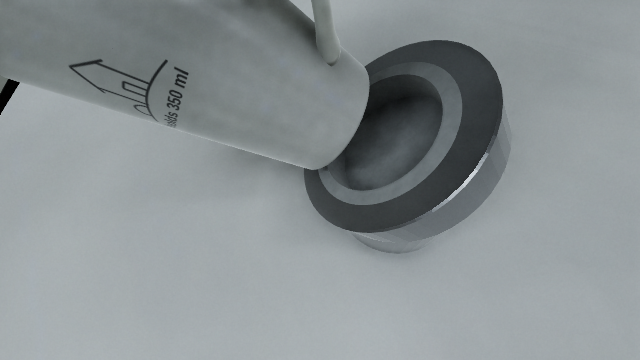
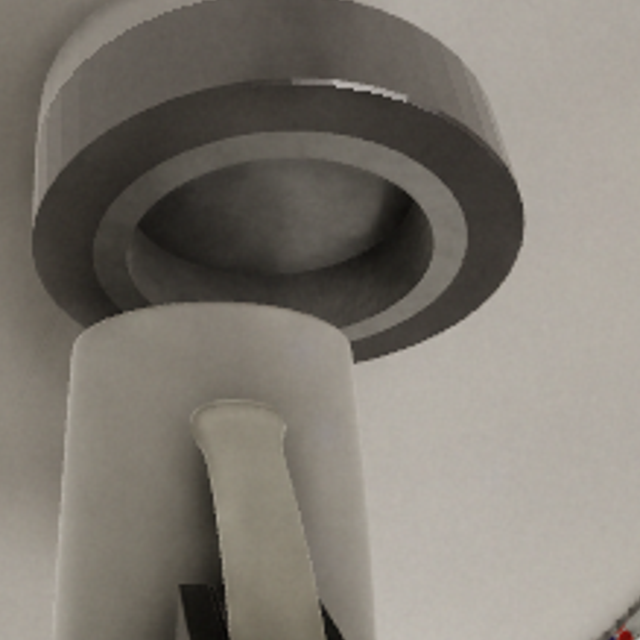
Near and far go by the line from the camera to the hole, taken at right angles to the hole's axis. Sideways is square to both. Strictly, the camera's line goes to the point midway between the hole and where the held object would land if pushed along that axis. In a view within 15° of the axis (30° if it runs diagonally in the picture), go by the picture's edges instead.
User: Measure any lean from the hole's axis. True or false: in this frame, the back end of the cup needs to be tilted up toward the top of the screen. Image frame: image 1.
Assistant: True
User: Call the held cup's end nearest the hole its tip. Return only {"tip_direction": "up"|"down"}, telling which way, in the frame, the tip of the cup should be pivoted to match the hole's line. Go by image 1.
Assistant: {"tip_direction": "down"}
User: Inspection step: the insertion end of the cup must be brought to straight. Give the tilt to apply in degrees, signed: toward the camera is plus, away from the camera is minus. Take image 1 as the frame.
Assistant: -7°
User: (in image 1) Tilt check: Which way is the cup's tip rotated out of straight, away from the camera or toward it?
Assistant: The tip is rotated 7° toward the camera.
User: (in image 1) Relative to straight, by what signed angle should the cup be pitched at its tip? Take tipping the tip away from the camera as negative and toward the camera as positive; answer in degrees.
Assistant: -7°
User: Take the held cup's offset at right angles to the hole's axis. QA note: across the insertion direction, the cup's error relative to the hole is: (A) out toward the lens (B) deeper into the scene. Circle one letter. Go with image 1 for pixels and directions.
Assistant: B
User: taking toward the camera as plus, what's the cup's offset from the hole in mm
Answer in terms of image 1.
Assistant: -25.2 mm
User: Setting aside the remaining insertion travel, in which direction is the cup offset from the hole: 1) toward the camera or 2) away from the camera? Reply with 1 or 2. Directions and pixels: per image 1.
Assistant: 2
